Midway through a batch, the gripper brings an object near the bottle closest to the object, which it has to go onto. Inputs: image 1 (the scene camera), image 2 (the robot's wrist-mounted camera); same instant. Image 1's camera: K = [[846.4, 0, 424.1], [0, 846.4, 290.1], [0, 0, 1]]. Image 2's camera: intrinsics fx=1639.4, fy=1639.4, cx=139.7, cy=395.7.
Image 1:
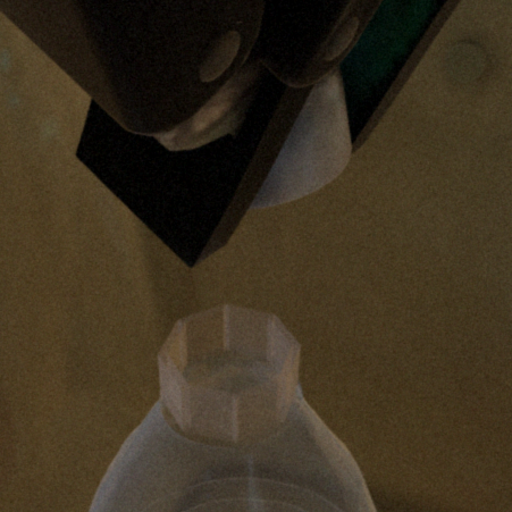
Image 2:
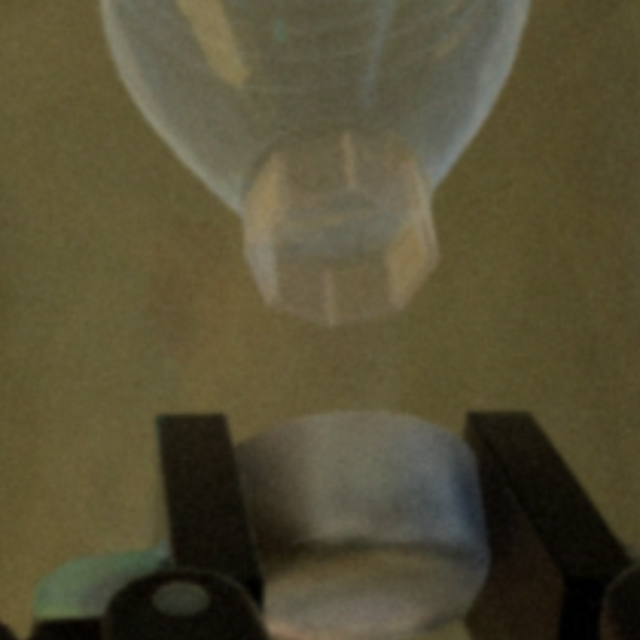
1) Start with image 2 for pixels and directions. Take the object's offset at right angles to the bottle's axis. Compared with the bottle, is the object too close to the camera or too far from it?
Too close

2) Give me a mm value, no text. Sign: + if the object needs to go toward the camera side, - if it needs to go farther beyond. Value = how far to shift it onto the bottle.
-2.3

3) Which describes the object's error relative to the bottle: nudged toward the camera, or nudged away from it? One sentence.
It's nudged toward the camera.

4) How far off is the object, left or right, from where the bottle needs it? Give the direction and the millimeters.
2.2 mm left

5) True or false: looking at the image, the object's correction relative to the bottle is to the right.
True

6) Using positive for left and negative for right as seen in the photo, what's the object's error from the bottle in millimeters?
+2.2 mm

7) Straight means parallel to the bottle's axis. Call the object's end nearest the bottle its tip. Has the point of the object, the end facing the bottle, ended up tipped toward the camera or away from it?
Toward the camera

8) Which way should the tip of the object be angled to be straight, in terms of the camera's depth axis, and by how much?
Away from the camera, 13°

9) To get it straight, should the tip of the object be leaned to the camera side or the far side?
Lean it 13° to the far side.
